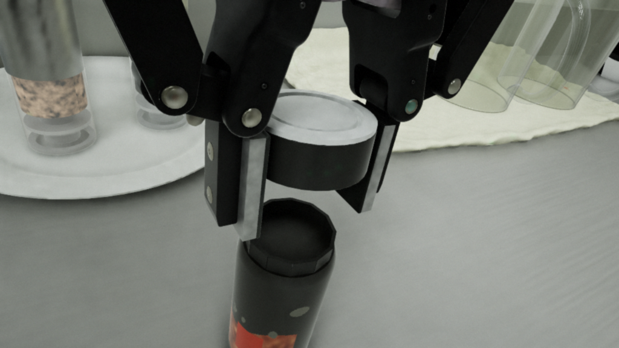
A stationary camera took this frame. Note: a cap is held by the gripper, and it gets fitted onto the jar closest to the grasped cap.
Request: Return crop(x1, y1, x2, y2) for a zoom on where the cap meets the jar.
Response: crop(210, 70, 440, 300)
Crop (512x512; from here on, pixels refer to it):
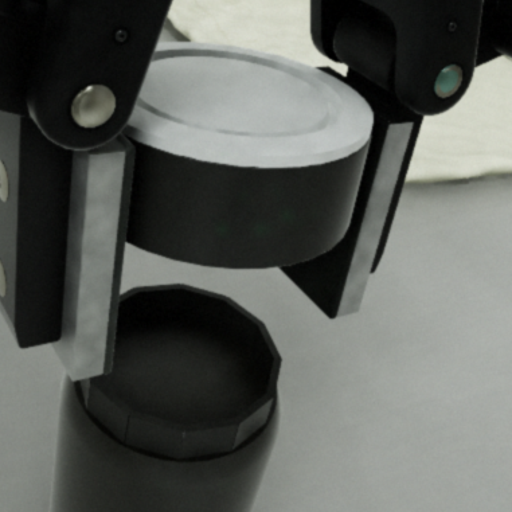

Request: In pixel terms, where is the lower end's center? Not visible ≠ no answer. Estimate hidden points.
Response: (214, 194)

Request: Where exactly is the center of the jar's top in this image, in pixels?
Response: (182, 350)

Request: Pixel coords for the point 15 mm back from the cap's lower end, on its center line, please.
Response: (228, 101)

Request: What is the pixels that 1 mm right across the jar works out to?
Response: 5.7

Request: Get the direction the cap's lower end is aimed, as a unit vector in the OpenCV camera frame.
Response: [-0.14, 0.86, 0.50]

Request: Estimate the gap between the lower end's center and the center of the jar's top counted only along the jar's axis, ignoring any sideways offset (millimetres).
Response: 34 mm

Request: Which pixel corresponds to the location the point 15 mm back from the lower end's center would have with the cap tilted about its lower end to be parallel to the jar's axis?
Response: (232, 107)

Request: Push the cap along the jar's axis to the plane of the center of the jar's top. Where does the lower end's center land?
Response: (180, 351)

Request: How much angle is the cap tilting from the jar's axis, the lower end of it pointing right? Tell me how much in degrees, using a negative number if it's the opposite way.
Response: 3

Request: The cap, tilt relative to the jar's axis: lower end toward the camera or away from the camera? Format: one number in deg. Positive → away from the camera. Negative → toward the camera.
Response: -6

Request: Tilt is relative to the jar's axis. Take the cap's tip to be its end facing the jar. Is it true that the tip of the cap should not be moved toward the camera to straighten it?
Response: Yes
